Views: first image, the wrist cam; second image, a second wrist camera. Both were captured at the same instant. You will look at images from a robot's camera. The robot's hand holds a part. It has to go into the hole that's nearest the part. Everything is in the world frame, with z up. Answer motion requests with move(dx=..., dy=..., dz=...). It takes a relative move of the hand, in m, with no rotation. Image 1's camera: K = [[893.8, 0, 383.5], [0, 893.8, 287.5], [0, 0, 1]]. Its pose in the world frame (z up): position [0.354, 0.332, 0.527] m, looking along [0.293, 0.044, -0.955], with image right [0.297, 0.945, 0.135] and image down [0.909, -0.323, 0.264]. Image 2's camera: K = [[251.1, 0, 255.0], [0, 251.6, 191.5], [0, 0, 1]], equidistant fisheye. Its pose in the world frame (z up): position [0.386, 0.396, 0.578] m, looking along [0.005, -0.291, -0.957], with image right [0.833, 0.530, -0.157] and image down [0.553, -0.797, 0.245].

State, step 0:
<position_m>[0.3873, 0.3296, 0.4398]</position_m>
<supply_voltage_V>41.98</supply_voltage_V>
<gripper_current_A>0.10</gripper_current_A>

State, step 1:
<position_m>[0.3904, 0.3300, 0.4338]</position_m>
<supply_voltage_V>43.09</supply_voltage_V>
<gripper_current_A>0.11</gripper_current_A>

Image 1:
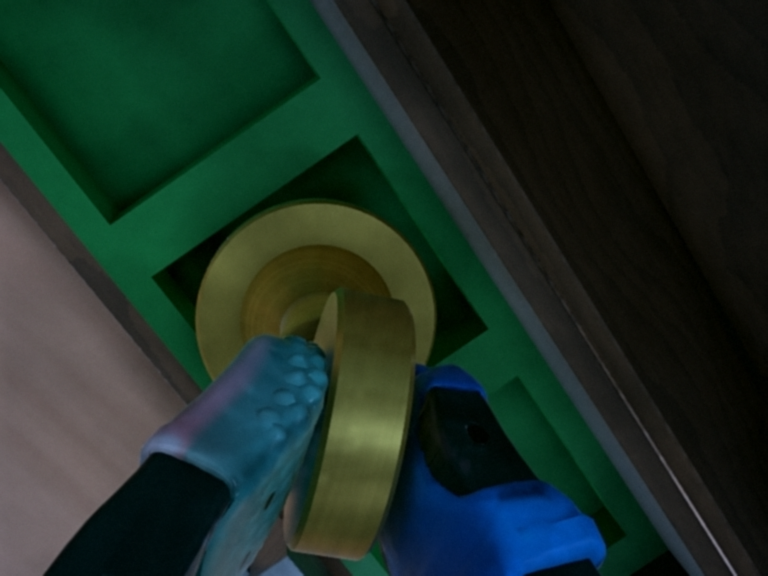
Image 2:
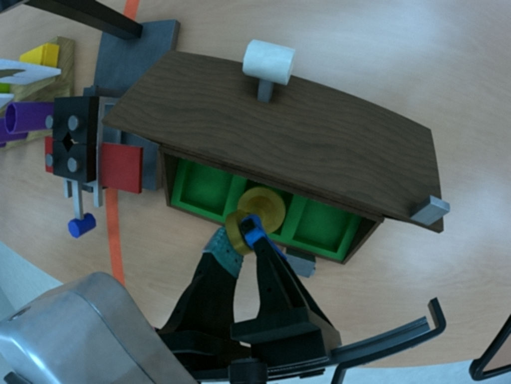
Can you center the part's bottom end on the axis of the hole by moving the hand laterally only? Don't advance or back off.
move(dx=0.0002, dy=0.0020, dz=0.0000)
